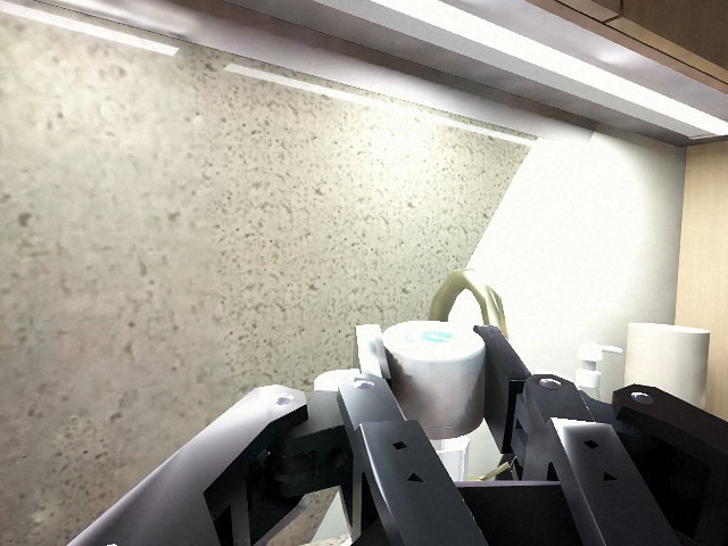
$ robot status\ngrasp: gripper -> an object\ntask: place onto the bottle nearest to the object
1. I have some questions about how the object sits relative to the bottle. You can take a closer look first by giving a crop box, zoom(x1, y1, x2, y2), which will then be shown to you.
zoom(320, 310, 520, 510)
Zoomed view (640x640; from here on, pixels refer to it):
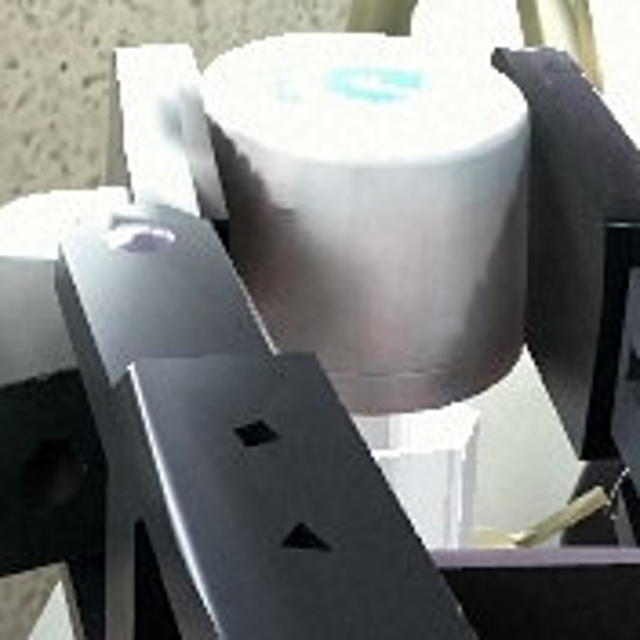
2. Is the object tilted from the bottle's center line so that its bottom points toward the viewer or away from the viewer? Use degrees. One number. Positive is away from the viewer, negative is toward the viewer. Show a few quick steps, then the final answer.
If it were straight, the object would be seen about 76° from end-on
It's seen about 60° from end-on
Its rear end leans 76 - 60 = 16° toward the viewer, so its bottom points away from the viewer
Answer: 16
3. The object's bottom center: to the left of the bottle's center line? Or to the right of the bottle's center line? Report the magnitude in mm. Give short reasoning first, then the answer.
Bottom at (347, 319), bottle at (337, 408)
Gap along the axis ≈ 8.5 mm
Pushed straight on, it lands at (341, 410)
Its miss has a component of 4.1 px to the right
Scale that way ≈ 10.74 px/mm
Offset = 4.1 / 10.74 = 0.4 mm
Answer: 0.4 mm right
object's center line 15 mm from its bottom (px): (357, 172)
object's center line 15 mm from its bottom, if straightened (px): (357, 159)
